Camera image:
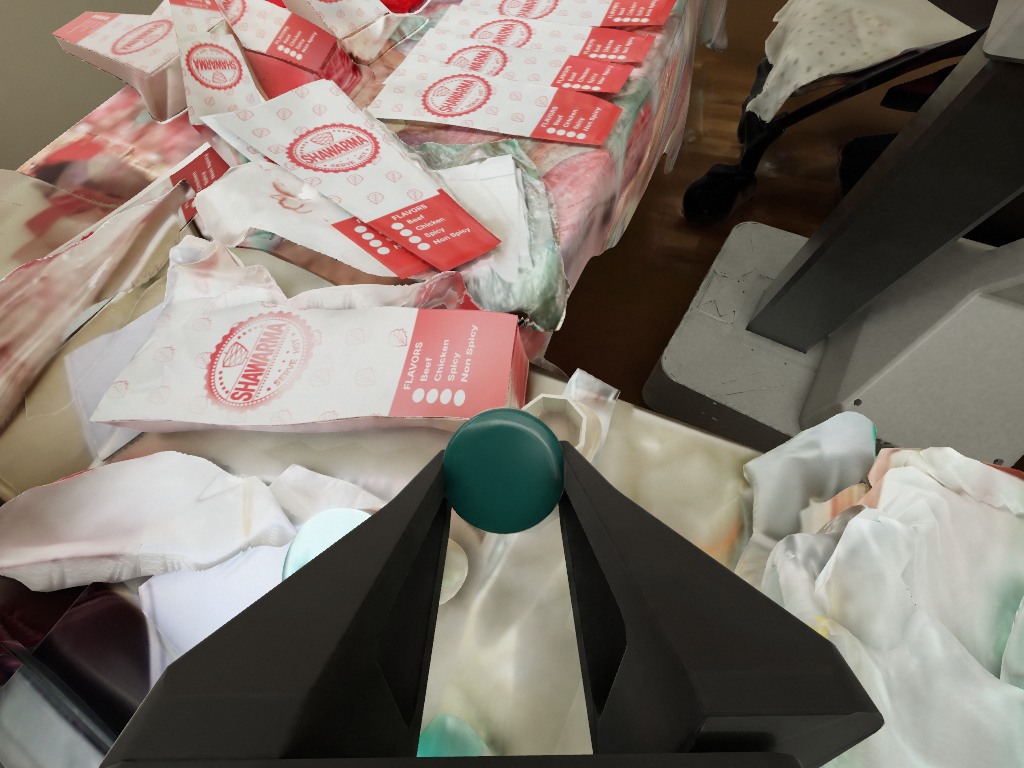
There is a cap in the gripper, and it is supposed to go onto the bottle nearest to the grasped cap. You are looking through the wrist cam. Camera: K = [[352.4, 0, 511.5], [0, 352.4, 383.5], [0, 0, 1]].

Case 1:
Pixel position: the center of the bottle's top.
(551, 426)
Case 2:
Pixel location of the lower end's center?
(504, 458)
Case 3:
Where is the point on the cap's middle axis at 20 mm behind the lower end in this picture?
(504, 470)
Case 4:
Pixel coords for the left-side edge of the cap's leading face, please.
(451, 460)
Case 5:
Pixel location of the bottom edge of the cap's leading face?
(503, 511)
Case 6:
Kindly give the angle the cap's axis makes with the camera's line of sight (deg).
10 deg
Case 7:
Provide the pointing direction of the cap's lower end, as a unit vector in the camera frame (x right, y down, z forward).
[-0.02, 0.03, 1.00]
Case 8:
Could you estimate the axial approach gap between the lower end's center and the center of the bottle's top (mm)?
22 mm
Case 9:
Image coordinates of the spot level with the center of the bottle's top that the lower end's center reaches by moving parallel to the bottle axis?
(511, 469)
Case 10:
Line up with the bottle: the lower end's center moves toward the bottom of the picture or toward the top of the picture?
up
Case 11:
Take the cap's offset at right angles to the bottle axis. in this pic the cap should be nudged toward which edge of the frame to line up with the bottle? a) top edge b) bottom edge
a
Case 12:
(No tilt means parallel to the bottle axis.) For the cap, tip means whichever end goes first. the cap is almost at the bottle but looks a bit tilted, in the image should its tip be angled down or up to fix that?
its tip should be angled down.
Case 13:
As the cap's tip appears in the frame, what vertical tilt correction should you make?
Tip tilted down
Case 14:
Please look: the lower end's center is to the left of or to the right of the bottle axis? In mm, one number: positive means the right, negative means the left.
-16
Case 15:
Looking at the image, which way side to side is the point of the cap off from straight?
Left
